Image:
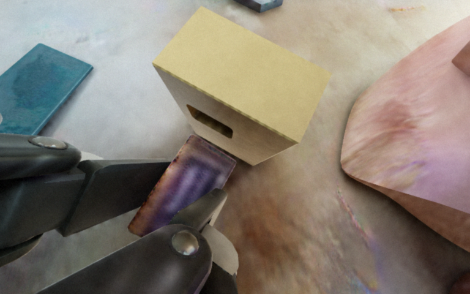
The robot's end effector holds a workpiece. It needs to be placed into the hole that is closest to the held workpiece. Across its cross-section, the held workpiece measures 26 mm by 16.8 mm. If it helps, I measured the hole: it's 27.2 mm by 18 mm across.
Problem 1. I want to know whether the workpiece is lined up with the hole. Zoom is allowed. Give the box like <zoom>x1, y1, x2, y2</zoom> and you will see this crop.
<zoom>140, 80, 310, 250</zoom>
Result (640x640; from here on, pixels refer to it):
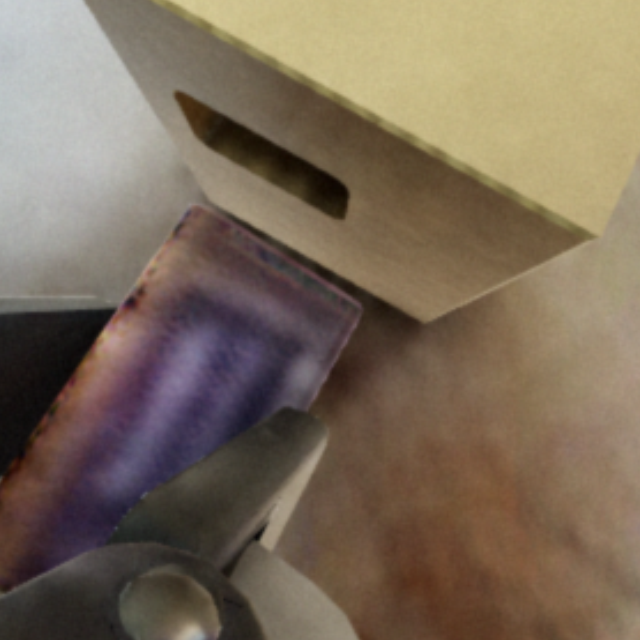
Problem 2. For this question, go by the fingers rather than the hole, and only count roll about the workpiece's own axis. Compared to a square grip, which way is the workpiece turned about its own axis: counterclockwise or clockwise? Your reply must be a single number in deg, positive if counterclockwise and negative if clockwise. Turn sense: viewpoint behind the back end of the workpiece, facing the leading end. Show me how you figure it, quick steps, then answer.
Across its leading end, its midline runs from (192, 207) to (352, 308)
Square in the fingers, that would run from (198, 217) to (356, 304)
So it's rolled about 24° clockwise
So: -24
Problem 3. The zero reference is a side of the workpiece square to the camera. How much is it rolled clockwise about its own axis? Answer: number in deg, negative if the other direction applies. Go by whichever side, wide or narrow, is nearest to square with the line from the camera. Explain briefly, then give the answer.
Across its leading end, its midline runs from (192, 207) to (352, 308)
Square to the camera, that would run from (192, 208) to (354, 308)
So it's rolled about 5° clockwise
So: 5
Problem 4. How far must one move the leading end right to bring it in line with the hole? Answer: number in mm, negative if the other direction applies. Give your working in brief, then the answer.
Leading end at (275, 259), hole at (265, 161)
Gap along the axis ≈ 11.6 mm
Pushed straight in, it lands at (317, 190)
Its miss has a component of 60.0 px right
Scale that way ≈ 7.08 px/mm
Offset = 60.0 / 7.08 = 8.5 mm
So: -8.5
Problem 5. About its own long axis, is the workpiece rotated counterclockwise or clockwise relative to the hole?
Clockwise
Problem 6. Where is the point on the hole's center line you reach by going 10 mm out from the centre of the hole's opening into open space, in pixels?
(227, 219)
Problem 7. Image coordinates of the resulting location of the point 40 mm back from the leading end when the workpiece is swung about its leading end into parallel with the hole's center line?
(103, 538)
